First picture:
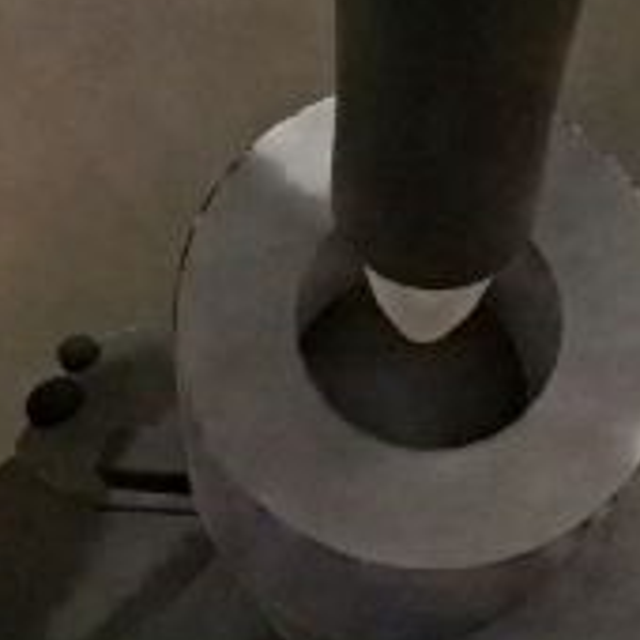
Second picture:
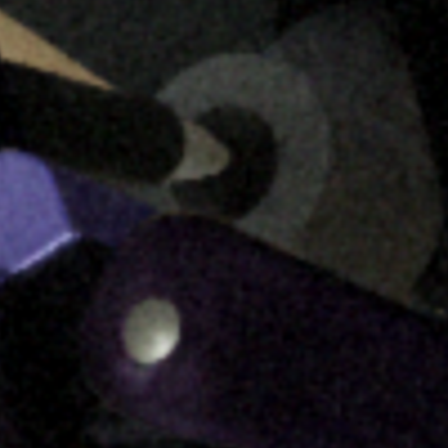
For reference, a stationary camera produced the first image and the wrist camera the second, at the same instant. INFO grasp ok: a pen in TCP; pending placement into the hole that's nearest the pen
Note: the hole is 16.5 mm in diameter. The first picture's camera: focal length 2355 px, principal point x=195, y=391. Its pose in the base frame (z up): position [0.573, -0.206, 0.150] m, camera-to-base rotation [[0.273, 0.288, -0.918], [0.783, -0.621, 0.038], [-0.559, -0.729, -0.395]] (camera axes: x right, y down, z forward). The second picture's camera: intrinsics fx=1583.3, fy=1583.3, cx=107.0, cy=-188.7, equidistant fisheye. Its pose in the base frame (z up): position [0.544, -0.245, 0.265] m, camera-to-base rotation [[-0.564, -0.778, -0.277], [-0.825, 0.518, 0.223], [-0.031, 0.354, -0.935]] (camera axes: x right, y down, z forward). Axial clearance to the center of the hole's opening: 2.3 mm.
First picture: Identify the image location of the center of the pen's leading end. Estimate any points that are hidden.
x=424, y=314
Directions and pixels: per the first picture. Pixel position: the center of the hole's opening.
x=428, y=319
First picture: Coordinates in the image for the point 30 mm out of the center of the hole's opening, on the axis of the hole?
x=475, y=165
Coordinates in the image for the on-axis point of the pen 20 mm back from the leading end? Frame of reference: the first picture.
x=435, y=177
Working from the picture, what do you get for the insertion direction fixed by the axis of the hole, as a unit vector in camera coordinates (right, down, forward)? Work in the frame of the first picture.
[0.02, 0.22, 0.97]
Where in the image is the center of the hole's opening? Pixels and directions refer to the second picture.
x=222, y=164
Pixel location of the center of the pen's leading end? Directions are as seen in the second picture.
x=217, y=158
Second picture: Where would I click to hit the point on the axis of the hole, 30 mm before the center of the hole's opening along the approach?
x=96, y=107
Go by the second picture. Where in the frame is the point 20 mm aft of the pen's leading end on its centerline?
x=137, y=141
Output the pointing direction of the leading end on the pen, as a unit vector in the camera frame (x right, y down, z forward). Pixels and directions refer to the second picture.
[0.54, 0.29, 0.79]
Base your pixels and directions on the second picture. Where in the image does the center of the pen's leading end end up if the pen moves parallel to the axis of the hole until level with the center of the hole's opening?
x=225, y=162
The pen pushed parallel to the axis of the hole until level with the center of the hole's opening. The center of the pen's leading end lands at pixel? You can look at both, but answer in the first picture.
x=421, y=324
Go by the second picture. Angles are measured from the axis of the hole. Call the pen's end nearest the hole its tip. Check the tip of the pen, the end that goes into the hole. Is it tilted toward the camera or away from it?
Away from it
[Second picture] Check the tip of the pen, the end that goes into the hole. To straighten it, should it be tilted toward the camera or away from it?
Toward the camera
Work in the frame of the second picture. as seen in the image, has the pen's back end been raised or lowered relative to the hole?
it's been lowered.
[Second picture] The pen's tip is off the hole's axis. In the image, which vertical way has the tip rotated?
Up
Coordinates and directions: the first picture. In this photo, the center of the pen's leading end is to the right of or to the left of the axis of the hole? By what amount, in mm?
0 mm
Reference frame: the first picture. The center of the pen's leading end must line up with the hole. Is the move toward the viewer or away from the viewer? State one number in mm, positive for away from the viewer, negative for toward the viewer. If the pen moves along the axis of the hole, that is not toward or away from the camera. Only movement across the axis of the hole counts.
0
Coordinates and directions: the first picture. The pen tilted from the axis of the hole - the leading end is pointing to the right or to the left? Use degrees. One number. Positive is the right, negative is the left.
+4
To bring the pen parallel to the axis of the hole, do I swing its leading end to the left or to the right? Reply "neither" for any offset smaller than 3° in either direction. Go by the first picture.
left
